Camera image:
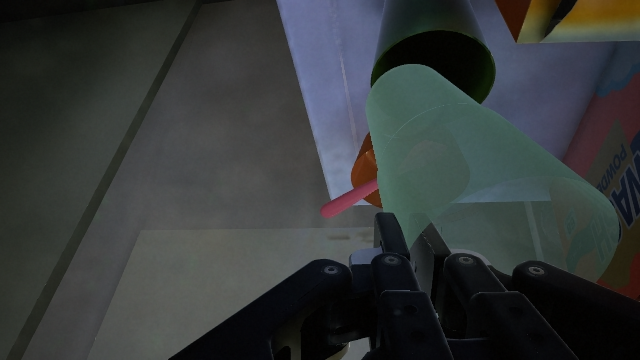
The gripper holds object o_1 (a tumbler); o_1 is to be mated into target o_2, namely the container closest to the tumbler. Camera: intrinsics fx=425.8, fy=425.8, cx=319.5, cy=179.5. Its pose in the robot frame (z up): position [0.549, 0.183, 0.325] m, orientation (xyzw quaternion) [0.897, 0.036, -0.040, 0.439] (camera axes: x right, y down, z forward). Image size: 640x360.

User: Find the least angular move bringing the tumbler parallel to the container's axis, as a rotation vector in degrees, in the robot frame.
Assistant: [19, -10, 0]
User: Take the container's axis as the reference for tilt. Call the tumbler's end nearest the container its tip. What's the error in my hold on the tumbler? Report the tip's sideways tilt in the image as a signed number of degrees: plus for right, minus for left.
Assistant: -14°
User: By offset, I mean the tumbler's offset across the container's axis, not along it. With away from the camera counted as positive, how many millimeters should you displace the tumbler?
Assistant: -5 mm
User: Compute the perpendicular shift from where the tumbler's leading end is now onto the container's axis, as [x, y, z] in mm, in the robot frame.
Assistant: [14.7, 8.8, 0.0]
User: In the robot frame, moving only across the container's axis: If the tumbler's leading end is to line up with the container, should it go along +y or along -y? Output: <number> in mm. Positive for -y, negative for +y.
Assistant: -9
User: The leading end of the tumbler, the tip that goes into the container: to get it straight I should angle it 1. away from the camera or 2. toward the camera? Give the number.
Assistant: 2
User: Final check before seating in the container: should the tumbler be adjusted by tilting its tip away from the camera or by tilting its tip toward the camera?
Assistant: It should be adjusted by tilting its tip 16° toward the camera.
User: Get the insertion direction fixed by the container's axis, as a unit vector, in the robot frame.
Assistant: [0.00, 0.00, -1.00]
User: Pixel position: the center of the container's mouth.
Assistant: (431, 82)
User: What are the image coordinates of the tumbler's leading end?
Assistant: (405, 103)
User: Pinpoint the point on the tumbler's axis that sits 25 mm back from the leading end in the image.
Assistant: (416, 120)
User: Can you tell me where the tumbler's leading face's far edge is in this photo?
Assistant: (411, 138)
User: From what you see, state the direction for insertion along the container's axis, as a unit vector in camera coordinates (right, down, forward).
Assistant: [0.10, -0.78, 0.61]
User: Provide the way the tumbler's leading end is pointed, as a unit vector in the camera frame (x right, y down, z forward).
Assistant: [-0.08, -0.55, 0.83]
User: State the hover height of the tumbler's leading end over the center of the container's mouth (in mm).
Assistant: 12
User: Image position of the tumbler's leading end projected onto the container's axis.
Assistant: (432, 94)
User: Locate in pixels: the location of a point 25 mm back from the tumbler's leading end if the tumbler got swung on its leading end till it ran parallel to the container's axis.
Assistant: (406, 131)
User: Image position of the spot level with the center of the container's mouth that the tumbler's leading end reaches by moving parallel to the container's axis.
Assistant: (405, 91)
